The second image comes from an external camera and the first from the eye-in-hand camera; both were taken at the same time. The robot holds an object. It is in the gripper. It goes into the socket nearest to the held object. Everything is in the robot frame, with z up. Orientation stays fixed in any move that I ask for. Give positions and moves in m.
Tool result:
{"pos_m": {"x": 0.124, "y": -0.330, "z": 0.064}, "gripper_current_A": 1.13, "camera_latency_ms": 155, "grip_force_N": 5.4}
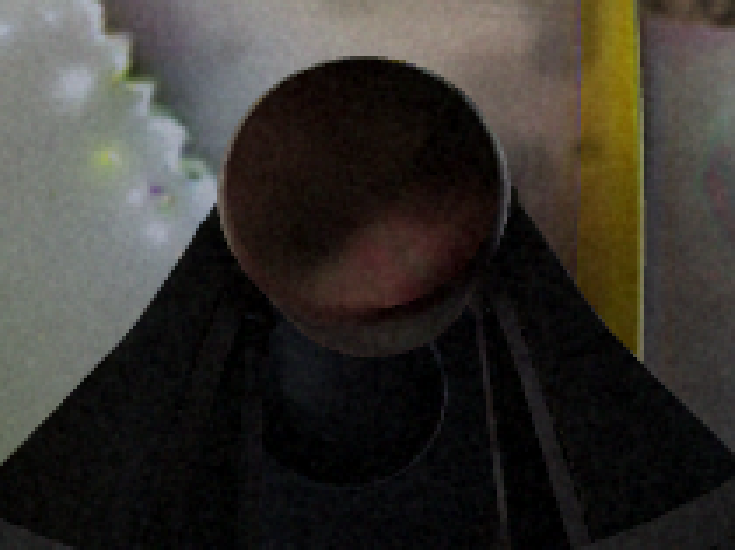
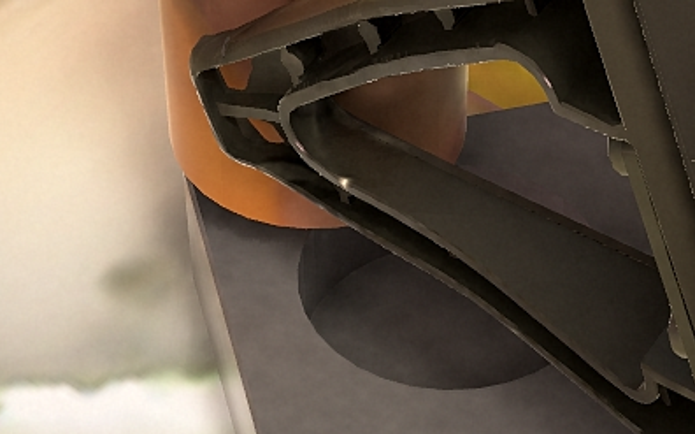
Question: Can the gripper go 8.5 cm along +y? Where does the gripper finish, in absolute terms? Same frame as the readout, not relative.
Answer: {"x": 0.124, "y": -0.245, "z": 0.064}
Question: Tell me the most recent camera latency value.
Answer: 155 ms
